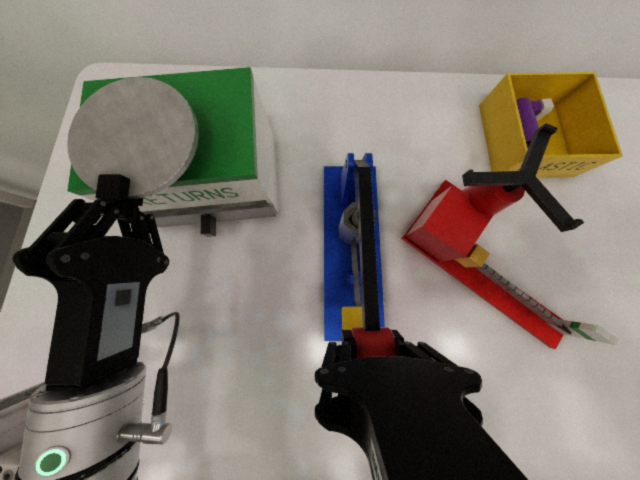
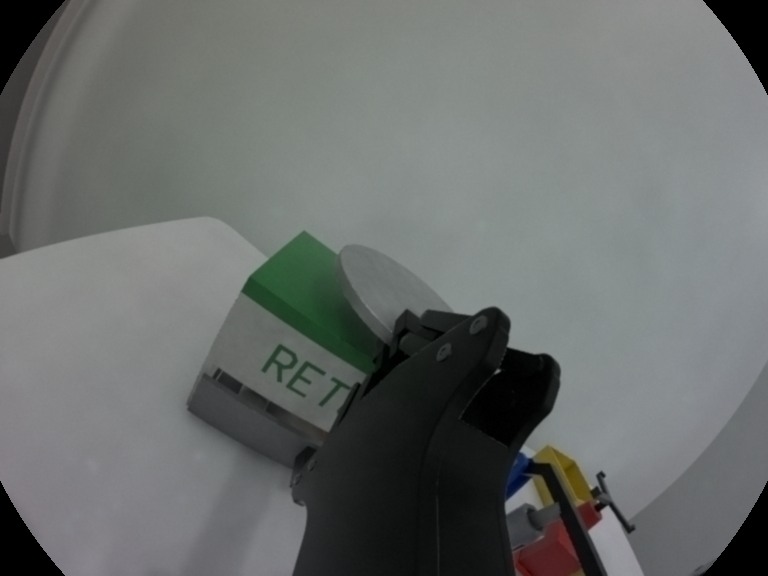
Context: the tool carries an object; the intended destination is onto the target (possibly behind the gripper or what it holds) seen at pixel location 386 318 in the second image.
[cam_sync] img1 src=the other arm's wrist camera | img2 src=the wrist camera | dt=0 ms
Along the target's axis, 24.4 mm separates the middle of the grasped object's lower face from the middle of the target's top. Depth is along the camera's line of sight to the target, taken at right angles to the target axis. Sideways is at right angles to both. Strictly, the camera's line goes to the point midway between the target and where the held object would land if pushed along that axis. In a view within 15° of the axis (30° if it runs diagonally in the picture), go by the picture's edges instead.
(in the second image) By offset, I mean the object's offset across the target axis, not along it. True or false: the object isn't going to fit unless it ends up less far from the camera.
False

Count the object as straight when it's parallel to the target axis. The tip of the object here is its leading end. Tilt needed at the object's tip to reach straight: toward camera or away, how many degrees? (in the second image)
Toward, 4.3°

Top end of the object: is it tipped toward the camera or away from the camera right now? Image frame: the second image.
toward
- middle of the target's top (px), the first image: (164, 124)
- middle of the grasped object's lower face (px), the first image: (137, 138)
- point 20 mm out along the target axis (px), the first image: (148, 108)
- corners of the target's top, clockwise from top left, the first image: (82, 80), (250, 66), (255, 174), (66, 191)
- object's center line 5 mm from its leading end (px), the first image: (131, 135)
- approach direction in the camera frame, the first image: [0.00, 0.20, 0.98]
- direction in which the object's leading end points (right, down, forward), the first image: [0.02, 0.13, 0.99]
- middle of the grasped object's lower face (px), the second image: (410, 310)
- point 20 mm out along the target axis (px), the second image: (404, 297)
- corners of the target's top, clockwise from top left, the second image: (248, 275), (303, 229), (451, 337), (492, 428)
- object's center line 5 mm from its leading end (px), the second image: (416, 304)
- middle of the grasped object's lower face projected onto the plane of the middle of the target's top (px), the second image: (384, 340)
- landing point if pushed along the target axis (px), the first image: (158, 155)
